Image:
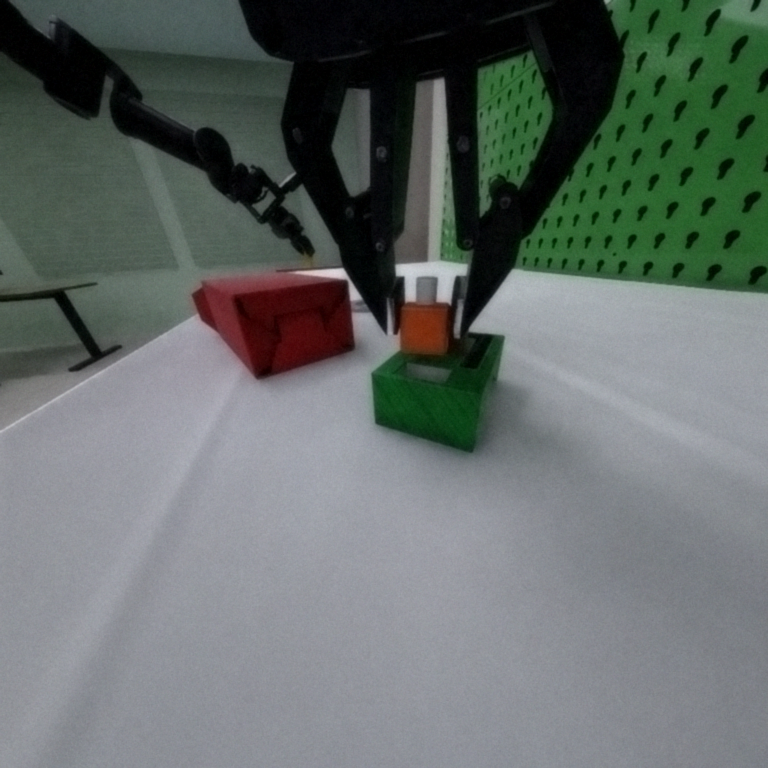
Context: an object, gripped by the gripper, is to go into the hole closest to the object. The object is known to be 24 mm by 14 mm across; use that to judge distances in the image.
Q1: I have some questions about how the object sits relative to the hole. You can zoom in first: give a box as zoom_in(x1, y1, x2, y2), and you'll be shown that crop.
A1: zoom_in(360, 250, 510, 400)
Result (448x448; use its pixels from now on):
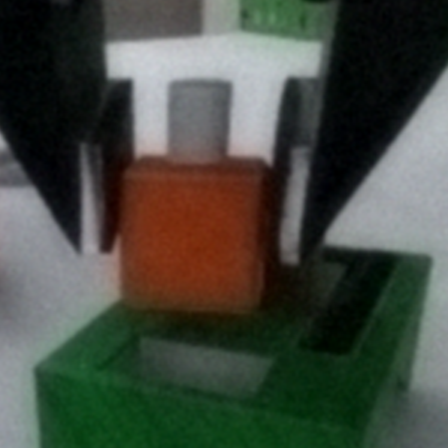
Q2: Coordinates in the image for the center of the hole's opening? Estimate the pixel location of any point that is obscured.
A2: (189, 362)
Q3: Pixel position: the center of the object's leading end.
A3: (190, 299)
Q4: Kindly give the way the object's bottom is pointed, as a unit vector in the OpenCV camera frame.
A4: [0.03, 0.88, 0.47]
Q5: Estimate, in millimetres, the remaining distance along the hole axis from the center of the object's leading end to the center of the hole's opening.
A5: 8.8 mm
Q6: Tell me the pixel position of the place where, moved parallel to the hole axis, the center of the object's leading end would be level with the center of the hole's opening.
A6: (189, 344)
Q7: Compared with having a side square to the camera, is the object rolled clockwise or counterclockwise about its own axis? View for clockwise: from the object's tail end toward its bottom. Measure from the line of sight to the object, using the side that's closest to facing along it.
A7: clockwise
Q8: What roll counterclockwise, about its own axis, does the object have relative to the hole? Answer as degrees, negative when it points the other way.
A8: 14
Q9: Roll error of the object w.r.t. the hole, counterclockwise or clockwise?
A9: counterclockwise
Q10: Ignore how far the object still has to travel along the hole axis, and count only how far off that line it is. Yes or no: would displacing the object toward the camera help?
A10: Yes
